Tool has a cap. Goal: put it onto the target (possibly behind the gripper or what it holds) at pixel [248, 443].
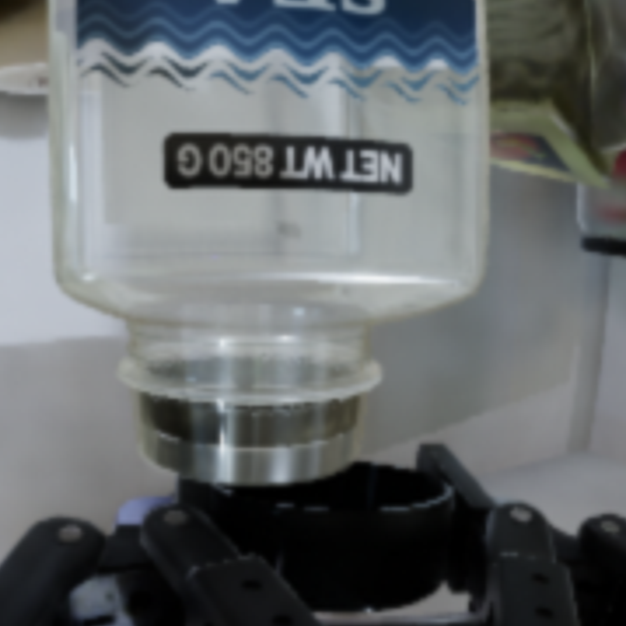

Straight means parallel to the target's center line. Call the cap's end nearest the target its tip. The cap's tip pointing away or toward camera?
away
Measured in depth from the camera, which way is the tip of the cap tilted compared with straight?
Away from the camera
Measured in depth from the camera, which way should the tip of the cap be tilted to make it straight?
Toward the camera
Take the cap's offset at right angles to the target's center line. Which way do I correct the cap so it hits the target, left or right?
left
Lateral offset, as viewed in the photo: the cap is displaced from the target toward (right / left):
Right
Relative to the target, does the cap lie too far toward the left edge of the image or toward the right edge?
It lies too far toward the right edge.
